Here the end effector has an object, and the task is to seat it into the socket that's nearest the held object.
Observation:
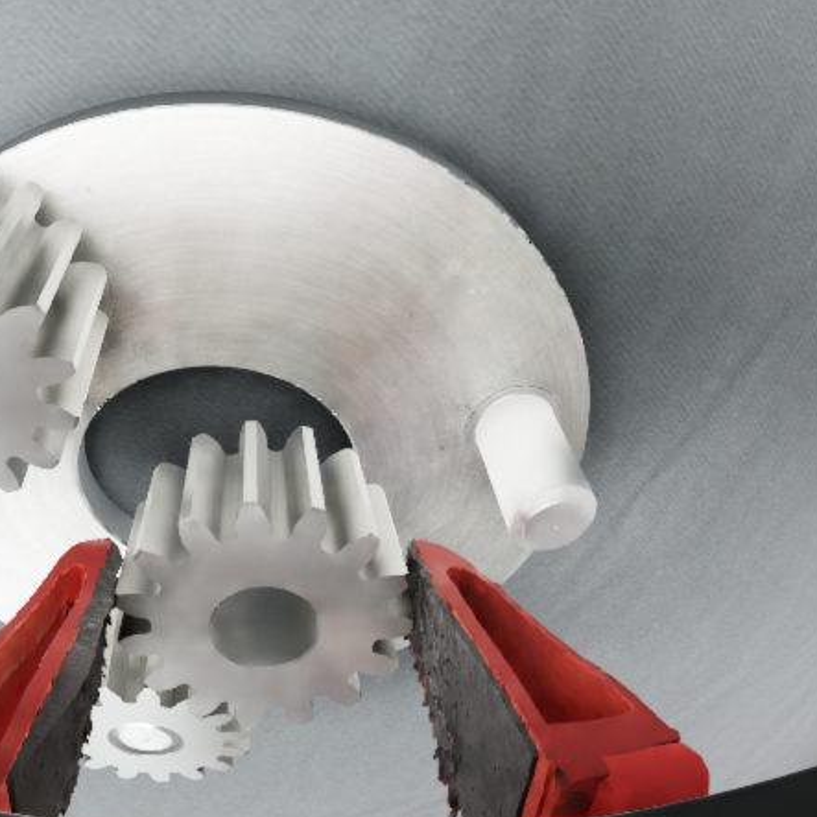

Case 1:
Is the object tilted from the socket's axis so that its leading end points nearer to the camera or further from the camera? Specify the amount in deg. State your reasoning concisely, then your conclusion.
If it were straight, the object would be seen about 47° from end-on
It's seen about 33° from end-on
Its rear end leans 47 - 33 = 14° nearer to the camera, so its leading end points further from the camera
So: 14° further
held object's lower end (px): (262, 533)
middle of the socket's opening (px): (216, 481)
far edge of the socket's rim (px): (218, 572)
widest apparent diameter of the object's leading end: 252 px
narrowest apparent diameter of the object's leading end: 207 px
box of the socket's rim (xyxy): [76, 368, 358, 571]
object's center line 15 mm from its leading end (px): (263, 585)
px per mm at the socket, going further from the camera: 4.0
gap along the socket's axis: 12.8 mm
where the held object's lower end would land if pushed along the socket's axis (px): (261, 481)
